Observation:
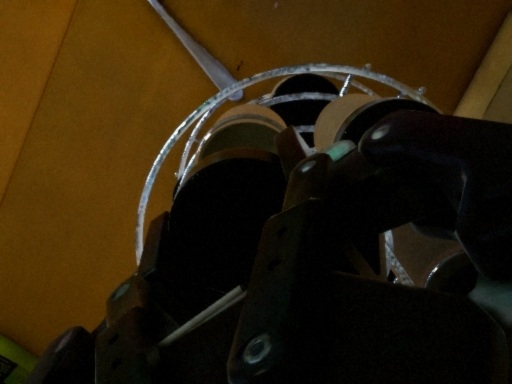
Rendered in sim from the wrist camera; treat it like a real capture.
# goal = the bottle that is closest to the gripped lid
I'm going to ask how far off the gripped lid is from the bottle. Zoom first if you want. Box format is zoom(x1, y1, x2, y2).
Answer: zoom(110, 80, 360, 330)
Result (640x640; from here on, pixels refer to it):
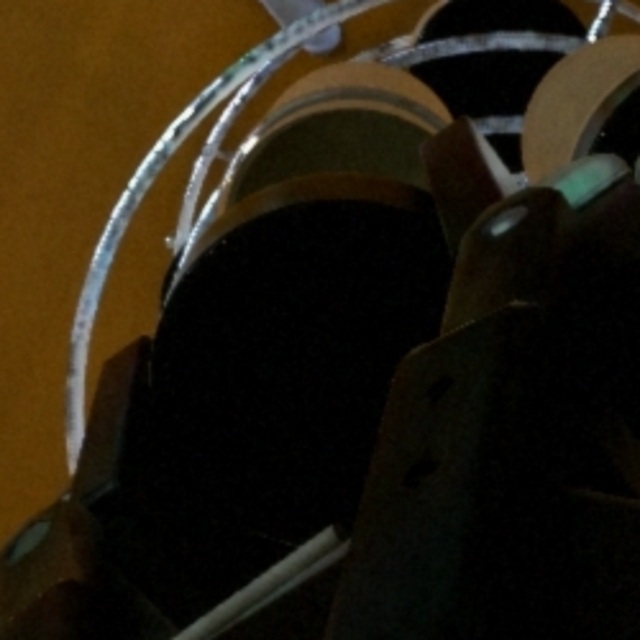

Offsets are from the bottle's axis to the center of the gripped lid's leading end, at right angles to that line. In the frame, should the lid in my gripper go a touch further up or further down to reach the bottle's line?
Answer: up

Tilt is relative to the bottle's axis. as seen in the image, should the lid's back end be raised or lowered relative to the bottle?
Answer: it should be raised.
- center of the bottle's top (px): (352, 231)
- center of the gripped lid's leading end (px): (344, 346)
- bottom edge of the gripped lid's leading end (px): (345, 506)
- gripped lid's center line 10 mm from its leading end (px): (342, 379)
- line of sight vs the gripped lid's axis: 22.7°

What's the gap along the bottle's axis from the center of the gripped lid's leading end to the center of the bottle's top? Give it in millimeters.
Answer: Hard to tell when looking along the axis: about 31 to 53 mm. A side view would settle it.
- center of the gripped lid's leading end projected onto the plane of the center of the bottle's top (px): (350, 281)
